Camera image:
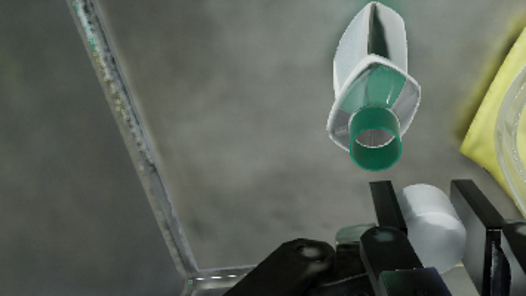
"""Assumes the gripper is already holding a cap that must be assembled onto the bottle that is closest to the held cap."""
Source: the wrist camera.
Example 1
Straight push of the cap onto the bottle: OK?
Not yet. Swing the cap's tail end 6° to the left and 8° away from the viewer, pivoting on its leading end. Move the cap 12.1 mm to the left and 9.0 mm toward the viewer. Then guide it straight on.
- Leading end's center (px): (418, 214)
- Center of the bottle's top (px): (375, 149)
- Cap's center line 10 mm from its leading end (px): (424, 230)
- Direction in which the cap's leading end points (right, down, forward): [-0.07, -0.35, 0.94]
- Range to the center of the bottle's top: 19.1 cm
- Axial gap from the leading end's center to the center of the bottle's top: 30.1 mm
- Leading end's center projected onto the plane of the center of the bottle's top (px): (409, 165)
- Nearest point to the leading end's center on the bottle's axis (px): (378, 197)
